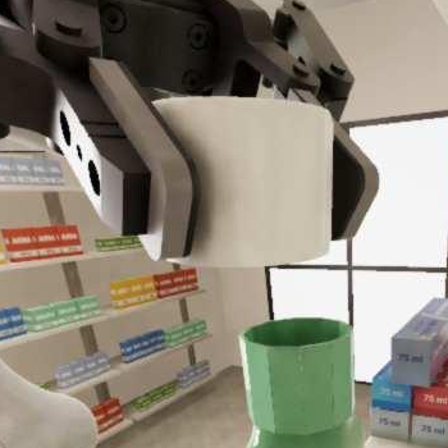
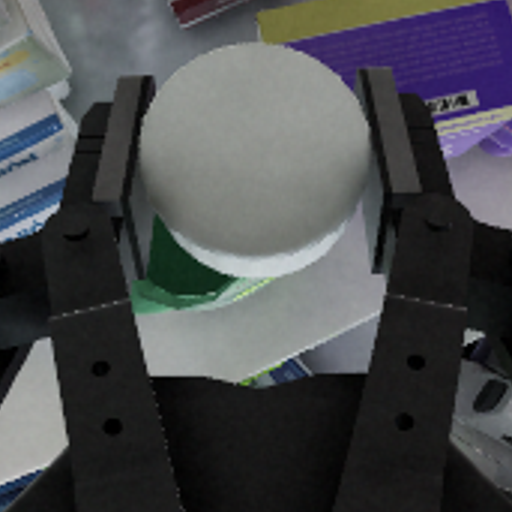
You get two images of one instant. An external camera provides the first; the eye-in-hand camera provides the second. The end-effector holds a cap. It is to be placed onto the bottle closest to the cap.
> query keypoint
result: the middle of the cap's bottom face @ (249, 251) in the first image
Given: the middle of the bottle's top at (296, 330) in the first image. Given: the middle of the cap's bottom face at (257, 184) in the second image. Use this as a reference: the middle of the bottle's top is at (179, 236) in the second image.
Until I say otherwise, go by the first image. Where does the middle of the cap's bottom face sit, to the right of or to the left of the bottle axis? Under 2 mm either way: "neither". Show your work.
Leading end at (249, 251), bottle at (296, 330)
Gap along the axis ≈ 27.4 mm
Pushed straight on, it lands at (260, 351)
Its miss has a component of 37.5 px to the left
Scale that way ≈ 3.26 px/mm
Offset = 37.5 / 3.26 = 11.5 mm
Answer: left
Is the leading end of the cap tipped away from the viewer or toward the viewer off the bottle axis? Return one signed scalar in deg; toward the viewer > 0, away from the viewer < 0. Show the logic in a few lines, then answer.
Leading end at (249, 251)
30 mm back along its center line: (239, 118)
If it were straight, that would be at (235, 120)
The difference has a component of 2.0 px toward the viewer
At about 0.84 px/mm, that's 2.0 / 0.84 = 2.4 mm
Its back end leans asin(2.4 / 30) = 5° that way, so its leading end points away from the viewer
Answer: -5
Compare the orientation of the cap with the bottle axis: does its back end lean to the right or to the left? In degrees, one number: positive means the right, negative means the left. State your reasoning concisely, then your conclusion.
Leading end at (249, 251)
30 mm back along its center line: (239, 118)
If it were straight, that would be at (235, 120)
The difference has a component of 5.1 px to the right
At about 4.33 px/mm, that's 5.1 / 4.33 = 1.2 mm
Its back end leans asin(1.2 / 30) = 2° that way, so its leading end points to the left
Answer: 2
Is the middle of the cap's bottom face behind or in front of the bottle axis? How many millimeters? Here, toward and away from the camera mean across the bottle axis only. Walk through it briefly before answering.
Leading end at (249, 251), bottle at (296, 330)
Gap along the axis ≈ 27.4 mm
Pushed straight on, it lands at (260, 351)
Its miss has a component of 17.6 px toward the viewer
Scale that way ≈ 0.91 px/mm
Offset = 17.6 / 0.91 = 19.3 mm
Answer: in front, 19.3 mm
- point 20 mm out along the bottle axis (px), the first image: (291, 268)
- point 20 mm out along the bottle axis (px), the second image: (170, 233)
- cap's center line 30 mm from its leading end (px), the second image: (256, 152)
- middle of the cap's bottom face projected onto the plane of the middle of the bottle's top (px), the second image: (258, 195)
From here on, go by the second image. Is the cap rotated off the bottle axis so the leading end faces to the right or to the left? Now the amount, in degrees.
0°
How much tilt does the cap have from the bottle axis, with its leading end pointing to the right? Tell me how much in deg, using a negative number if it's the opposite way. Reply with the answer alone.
0
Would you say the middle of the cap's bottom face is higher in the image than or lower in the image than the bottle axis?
higher
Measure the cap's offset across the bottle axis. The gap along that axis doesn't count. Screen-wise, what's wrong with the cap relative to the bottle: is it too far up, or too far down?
It's too far up on the screen.
